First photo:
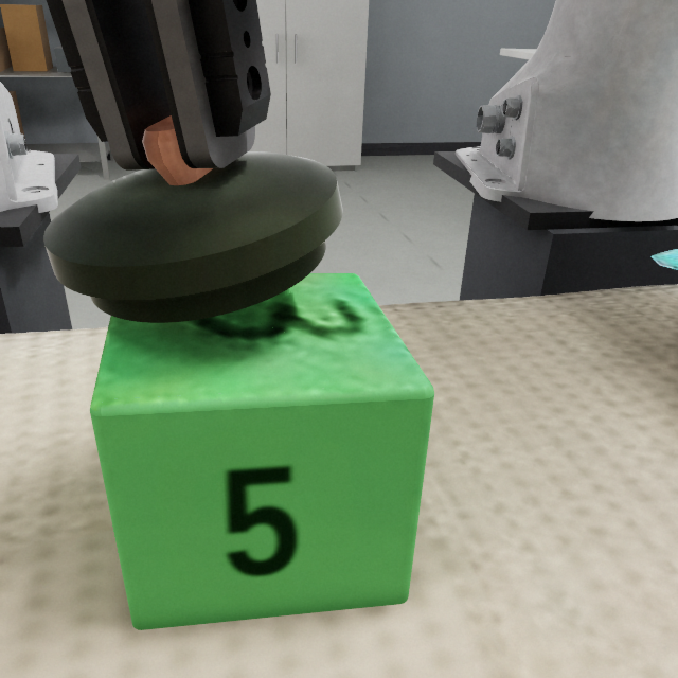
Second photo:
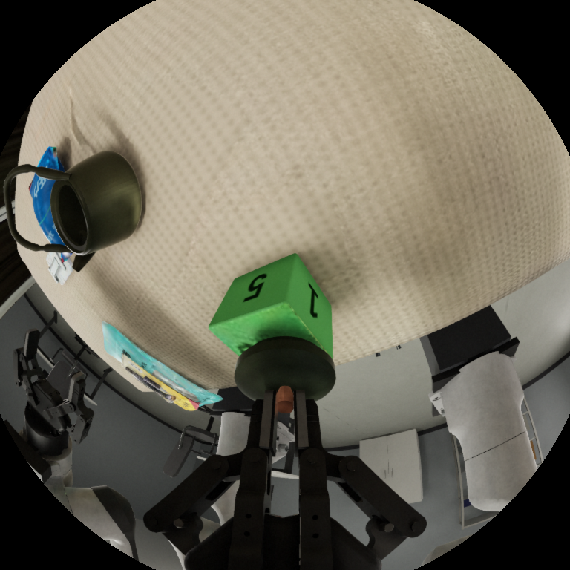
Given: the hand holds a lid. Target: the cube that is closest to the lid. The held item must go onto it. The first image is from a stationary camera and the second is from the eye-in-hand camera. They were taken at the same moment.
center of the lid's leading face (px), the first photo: (209, 259)
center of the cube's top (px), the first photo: (253, 320)
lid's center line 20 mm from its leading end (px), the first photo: (188, 178)
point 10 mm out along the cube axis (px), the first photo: (251, 282)
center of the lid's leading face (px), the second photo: (285, 365)
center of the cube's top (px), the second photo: (269, 347)
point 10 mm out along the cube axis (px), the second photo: (267, 358)
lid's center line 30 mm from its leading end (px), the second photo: (284, 402)
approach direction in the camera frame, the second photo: [0.14, -0.58, 0.80]
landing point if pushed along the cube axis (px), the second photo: (287, 352)
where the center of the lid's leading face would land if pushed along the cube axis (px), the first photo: (213, 305)
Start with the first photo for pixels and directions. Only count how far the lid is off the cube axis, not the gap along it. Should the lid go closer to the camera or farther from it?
Closer
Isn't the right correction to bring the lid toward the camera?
Yes
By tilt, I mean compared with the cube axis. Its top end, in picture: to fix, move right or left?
right
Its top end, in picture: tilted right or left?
left
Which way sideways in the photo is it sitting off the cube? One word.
left
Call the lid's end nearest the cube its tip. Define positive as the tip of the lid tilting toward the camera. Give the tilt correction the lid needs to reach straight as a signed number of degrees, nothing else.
2.9
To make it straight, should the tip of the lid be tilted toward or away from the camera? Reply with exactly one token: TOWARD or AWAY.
TOWARD
